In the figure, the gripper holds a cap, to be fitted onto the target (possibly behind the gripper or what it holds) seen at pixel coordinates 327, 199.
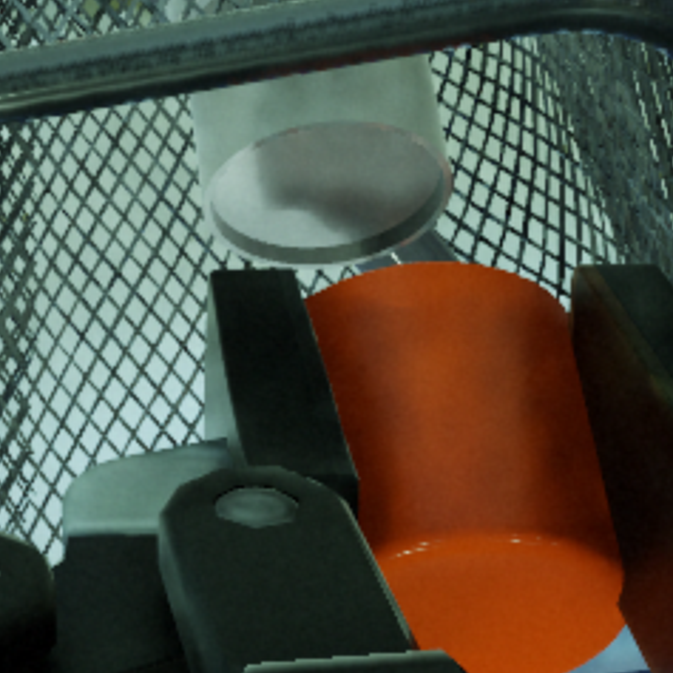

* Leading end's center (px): (414, 355)
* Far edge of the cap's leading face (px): (427, 438)
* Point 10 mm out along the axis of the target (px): (342, 288)
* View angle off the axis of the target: 54°
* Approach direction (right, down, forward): [-0.06, -0.74, 0.67]
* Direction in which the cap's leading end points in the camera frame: [-0.04, -0.72, 0.70]
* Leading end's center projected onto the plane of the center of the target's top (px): (380, 169)
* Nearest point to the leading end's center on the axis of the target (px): (358, 383)
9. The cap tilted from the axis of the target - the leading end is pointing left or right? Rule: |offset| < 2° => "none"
none
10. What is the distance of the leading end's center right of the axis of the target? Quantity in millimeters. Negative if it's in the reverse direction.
5.2
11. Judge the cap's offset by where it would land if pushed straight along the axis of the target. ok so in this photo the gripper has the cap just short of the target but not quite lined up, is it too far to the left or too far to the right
too far to the right
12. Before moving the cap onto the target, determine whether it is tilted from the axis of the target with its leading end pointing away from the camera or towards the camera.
Away
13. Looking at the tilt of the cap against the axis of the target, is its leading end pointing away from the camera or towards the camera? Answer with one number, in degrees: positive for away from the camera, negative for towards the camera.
2
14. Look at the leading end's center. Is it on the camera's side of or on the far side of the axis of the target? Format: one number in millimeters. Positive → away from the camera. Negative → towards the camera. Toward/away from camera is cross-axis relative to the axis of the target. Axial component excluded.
-3.2
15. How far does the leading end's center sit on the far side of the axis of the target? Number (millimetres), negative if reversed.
-3.2
